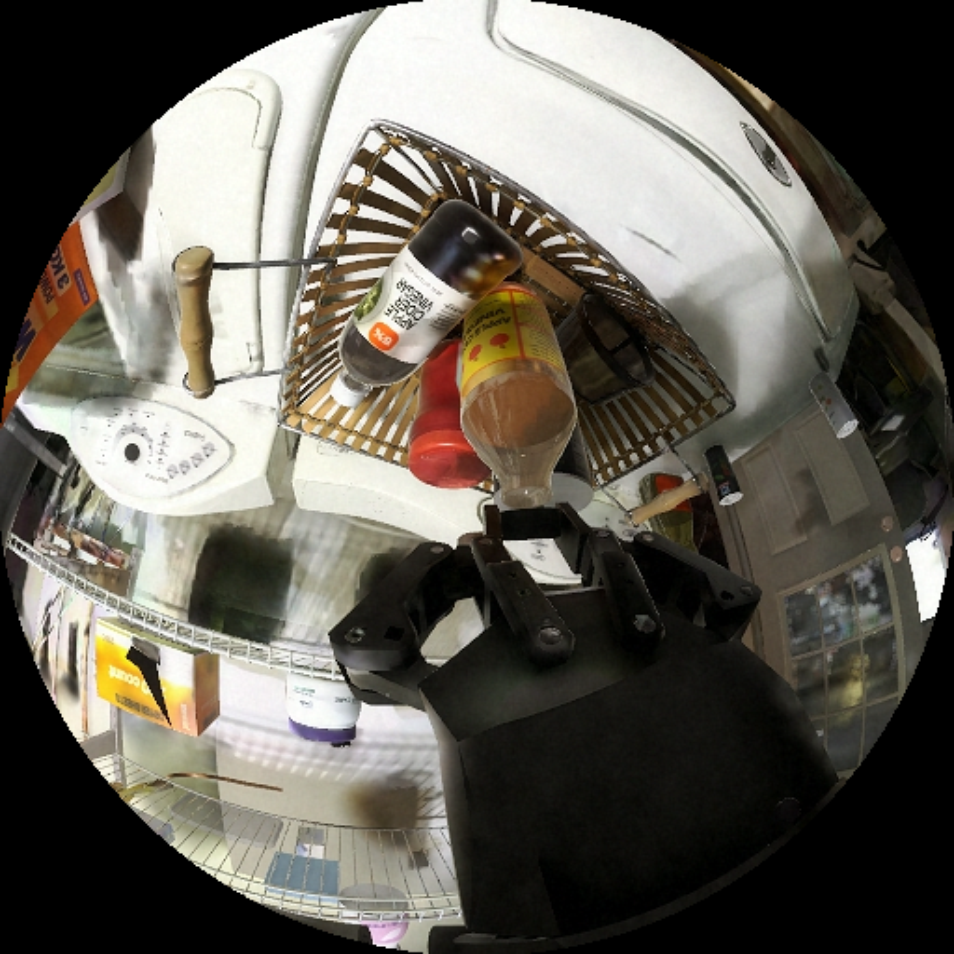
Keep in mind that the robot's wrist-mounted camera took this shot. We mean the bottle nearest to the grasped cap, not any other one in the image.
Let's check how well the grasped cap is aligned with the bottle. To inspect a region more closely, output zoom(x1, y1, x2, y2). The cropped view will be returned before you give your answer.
zoom(460, 410, 650, 600)
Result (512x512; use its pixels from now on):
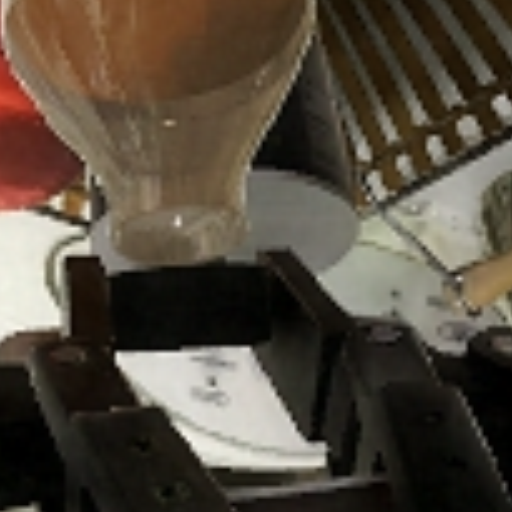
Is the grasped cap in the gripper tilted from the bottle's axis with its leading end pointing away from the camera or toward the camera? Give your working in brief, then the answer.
If it were straight, the grasped cap would be seen about 66° from end-on
It's seen about 85° from end-on
Its back end leans 85 - 66 = 19° away from the camera, so its leading end points toward the camera
So: Toward
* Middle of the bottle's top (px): (179, 238)
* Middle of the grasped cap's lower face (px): (185, 272)
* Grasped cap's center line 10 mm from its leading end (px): (188, 327)
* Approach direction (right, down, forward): [0.01, -0.86, 0.51]
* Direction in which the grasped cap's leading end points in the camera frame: [-0.04, -0.98, 0.20]
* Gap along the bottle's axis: 8.4 mm
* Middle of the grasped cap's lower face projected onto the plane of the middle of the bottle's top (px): (183, 230)
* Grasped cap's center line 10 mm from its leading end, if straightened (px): (189, 323)
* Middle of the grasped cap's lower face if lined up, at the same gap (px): (182, 279)
